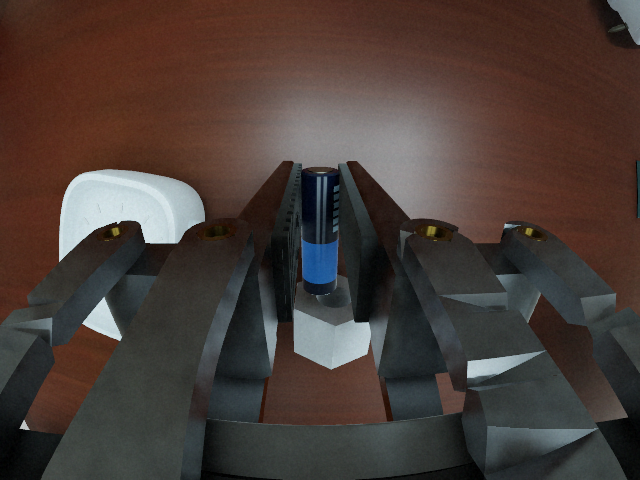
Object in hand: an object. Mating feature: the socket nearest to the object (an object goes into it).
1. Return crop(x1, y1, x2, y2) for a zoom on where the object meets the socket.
crop(240, 170, 410, 340)
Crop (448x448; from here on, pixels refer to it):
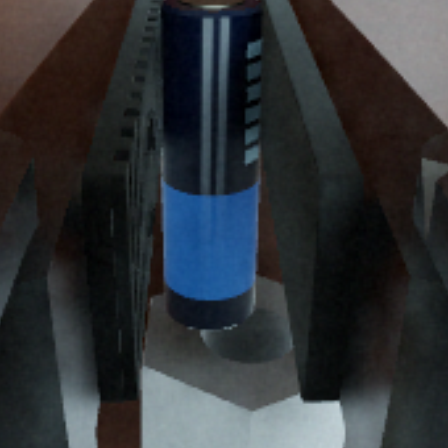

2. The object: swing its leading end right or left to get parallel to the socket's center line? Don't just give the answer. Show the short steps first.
Leading end at (209, 314)
30 mm back along its center line: (210, 138)
If it were straight, that would be at (218, 139)
The difference has a component of 8.2 px left
At about 7.09 px/mm, that's 8.2 / 7.09 = 1.2 mm
Its back end leans asin(1.2 / 30) = 2° that way, so its leading end points right
Answer: left

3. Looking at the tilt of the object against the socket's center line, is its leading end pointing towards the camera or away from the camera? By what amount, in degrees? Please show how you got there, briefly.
Leading end at (209, 314)
30 mm back along its center line: (210, 138)
If it were straight, that would be at (218, 139)
The difference has a component of 1.1 px away from the camera
At about 2.8 px/mm, that's 1.1 / 2.8 = 0.4 mm
Its back end leans asin(0.4 / 30) = 1° that way, so its leading end points towards the camera
Answer: towards, 1 degree
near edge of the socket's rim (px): (247, 363)
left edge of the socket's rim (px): (201, 330)
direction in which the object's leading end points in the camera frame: [-0.01, 0.90, 0.43]
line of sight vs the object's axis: 55 degrees
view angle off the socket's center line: 53 degrees
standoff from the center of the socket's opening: 3.4 mm
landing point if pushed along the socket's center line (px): (208, 331)
